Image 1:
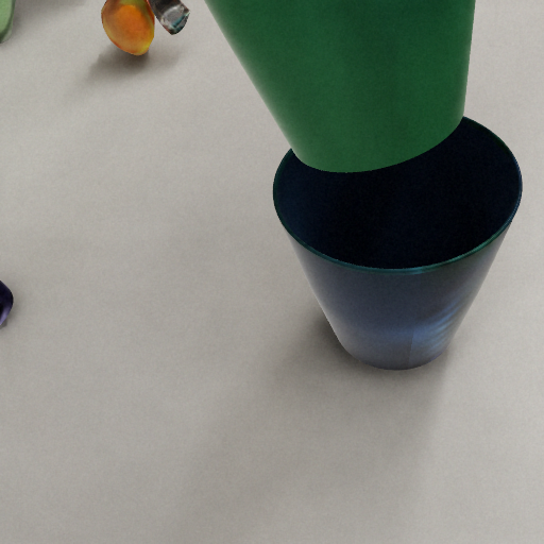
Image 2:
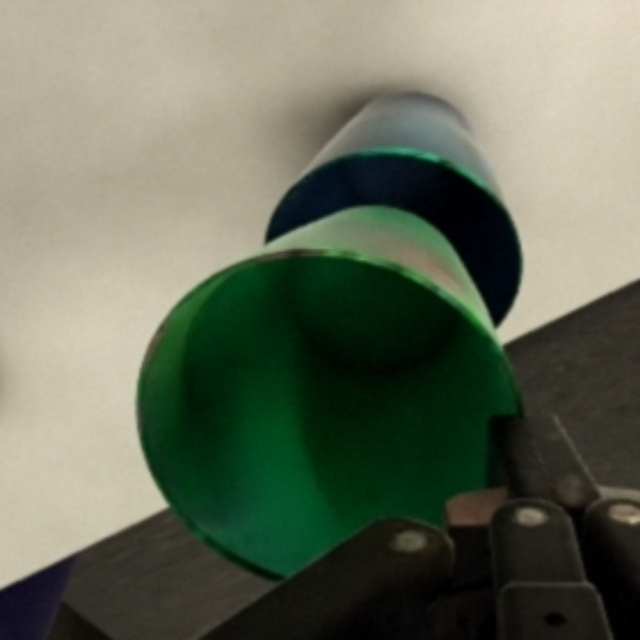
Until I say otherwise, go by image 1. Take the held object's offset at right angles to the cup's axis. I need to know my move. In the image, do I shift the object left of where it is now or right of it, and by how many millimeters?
Right of it, 5.4 mm

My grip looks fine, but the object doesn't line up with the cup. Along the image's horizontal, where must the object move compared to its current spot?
To the right of it.

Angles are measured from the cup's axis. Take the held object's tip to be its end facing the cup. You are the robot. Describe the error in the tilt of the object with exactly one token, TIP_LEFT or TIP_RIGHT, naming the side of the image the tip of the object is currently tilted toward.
TIP_RIGHT

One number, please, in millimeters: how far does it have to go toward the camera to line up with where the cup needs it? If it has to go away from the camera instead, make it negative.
+1.4 mm

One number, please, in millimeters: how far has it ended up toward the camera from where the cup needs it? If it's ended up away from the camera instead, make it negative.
-1.4 mm

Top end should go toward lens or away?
toward

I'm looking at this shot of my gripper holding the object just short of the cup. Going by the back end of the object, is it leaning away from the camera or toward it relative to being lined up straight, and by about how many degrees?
Away from the camera, 8°
